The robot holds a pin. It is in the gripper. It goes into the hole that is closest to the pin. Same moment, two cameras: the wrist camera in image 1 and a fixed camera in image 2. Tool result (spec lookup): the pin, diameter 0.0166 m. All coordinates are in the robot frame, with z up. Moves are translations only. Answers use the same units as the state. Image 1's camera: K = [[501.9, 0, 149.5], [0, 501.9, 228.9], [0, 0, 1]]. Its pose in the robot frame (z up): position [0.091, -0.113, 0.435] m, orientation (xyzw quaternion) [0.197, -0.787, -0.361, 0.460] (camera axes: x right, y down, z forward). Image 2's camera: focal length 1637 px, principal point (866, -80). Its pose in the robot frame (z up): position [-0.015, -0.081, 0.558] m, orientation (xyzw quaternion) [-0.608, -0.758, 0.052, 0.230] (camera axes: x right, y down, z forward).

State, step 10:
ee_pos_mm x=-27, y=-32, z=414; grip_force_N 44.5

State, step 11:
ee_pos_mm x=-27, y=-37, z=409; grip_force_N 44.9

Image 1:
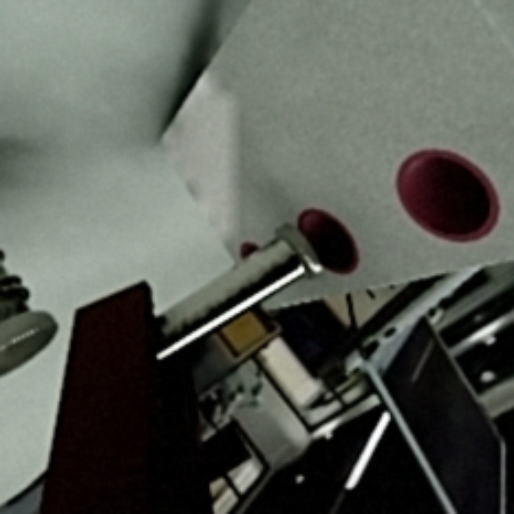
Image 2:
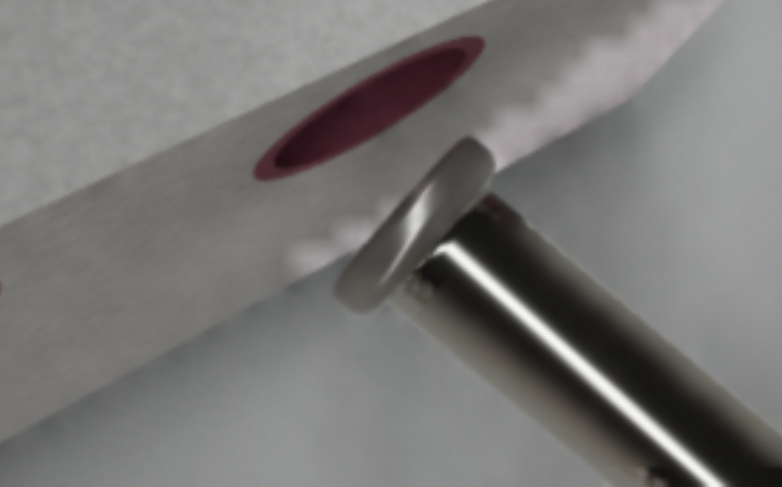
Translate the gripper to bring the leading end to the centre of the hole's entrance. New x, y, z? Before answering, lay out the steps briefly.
Now at x=-27, y=-37, z=409
Move by x=-7, y=-4, z=2
x: -27 - 7 = -34
y: -37 - 4 = -41
z: 409 + 2 = 411
So: x=-34, y=-41, z=411

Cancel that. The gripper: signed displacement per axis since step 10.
x=0, y=-5, z=-5

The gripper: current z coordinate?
409
